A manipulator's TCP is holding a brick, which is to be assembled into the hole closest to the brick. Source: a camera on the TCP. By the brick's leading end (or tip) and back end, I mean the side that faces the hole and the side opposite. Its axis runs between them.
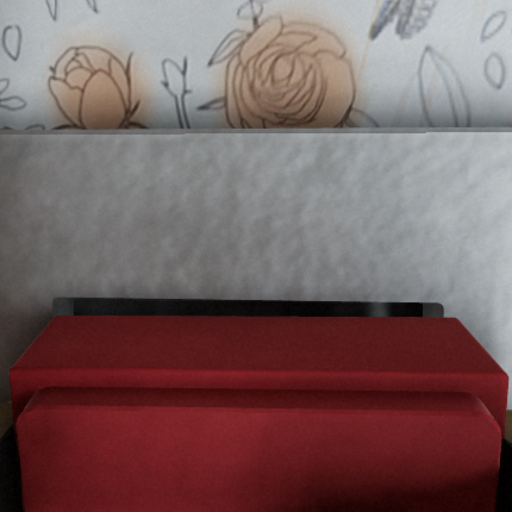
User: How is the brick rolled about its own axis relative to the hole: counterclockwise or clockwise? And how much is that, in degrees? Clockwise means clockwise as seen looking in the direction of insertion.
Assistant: 1° counterclockwise
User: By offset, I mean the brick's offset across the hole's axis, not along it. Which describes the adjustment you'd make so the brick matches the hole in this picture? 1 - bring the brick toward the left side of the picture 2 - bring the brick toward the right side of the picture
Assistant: 1
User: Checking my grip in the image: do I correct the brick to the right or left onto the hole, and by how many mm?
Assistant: Left, 1.5 mm
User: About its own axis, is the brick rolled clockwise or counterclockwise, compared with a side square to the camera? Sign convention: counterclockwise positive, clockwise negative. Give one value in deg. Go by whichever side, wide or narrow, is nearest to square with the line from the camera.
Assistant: 0
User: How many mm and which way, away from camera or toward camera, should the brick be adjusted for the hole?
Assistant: 0.6 mm toward the camera.
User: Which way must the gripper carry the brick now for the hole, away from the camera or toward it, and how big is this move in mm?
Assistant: Toward the camera, 0.6 mm.
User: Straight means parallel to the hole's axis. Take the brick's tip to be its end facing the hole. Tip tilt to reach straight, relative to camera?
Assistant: 10° away from the camera.
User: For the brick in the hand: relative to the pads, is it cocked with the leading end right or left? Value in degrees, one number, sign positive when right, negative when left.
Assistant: 0
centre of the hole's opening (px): [243, 398]
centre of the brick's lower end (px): [252, 408]
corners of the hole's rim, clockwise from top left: [52, 297], [443, 302], [441, 503], [53, 488]
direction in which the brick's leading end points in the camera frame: [0.07, -0.19, 0.98]
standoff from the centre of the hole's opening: 3.0 mm
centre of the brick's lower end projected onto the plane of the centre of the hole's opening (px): [252, 402]
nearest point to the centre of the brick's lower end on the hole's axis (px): [242, 404]
